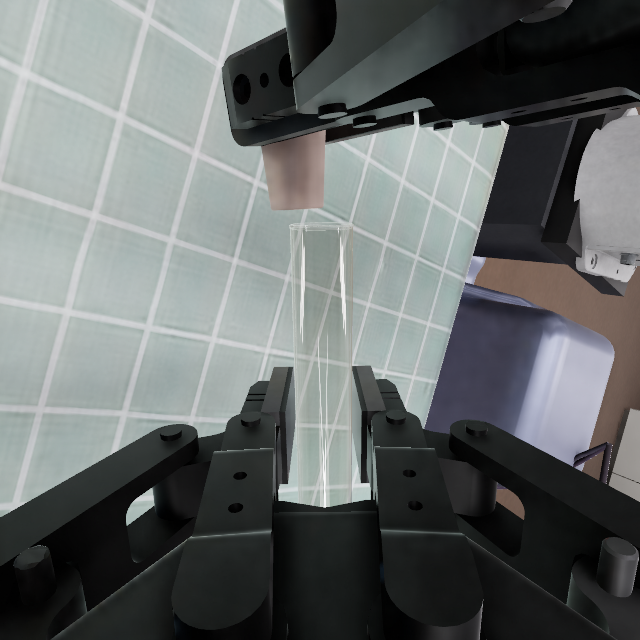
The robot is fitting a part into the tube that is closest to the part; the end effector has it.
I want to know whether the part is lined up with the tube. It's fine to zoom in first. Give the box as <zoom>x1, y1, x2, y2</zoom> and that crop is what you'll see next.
<zoom>180, 80, 360, 260</zoom>
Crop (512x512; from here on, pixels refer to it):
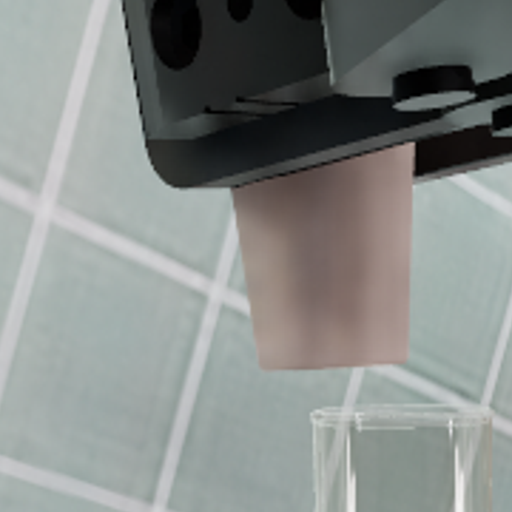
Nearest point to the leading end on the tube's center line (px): (401,366)

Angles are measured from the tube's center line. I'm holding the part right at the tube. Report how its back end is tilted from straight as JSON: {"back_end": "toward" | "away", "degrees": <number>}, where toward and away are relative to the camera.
{"back_end": "away", "degrees": 2}
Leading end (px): (334,368)
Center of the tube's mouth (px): (402,410)
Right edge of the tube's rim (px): (481,408)
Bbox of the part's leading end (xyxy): [258, 364, 409, 372]
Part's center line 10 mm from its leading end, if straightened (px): (331,266)
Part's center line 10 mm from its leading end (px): (327,266)

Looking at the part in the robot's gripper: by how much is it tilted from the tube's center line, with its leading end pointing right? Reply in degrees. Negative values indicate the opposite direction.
2

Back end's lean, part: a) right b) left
b
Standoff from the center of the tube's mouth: 4.5 mm

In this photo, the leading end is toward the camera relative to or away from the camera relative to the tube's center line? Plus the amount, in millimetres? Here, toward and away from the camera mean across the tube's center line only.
Unclear from this view: somewhere between 7.0 mm toward and 15.0 mm away. A closer look or another angle would help.
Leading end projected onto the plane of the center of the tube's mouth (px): (335,412)
